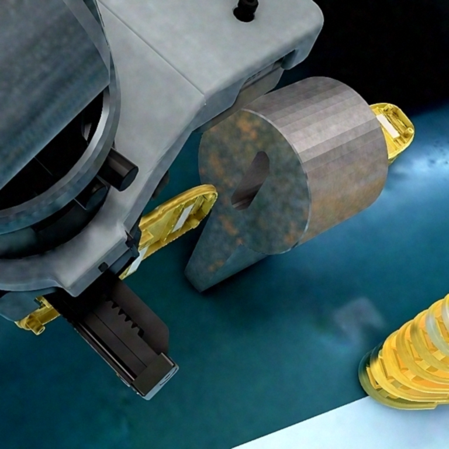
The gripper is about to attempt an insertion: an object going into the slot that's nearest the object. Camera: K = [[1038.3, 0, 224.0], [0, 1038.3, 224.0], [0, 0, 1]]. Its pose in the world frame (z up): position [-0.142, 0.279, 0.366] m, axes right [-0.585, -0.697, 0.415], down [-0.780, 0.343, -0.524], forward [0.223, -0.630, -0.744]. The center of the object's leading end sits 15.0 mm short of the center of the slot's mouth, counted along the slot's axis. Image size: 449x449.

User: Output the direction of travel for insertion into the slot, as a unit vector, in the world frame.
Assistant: [0.00, -1.00, 0.00]

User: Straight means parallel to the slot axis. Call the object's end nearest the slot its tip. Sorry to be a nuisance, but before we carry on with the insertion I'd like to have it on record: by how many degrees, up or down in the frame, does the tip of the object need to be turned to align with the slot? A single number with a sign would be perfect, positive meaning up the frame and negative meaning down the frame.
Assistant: -6°
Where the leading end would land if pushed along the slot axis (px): (235,187)

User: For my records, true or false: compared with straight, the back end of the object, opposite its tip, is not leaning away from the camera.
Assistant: True

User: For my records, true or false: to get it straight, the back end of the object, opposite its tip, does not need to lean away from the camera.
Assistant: False
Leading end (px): (209,199)

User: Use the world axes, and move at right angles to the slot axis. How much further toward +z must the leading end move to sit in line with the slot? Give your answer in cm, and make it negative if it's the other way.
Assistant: 0.88
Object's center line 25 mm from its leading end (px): (167,226)
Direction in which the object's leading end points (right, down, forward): [0.63, -0.42, 0.66]
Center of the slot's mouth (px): (251,183)
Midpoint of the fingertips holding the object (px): (99,264)

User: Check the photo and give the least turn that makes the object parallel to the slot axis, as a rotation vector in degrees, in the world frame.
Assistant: [-1, 0, -6]

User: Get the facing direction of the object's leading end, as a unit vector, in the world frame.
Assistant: [0.11, -0.99, -0.01]

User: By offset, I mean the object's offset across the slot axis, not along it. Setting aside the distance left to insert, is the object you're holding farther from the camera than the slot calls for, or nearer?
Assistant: Farther

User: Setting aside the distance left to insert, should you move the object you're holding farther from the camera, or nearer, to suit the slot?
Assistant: Nearer
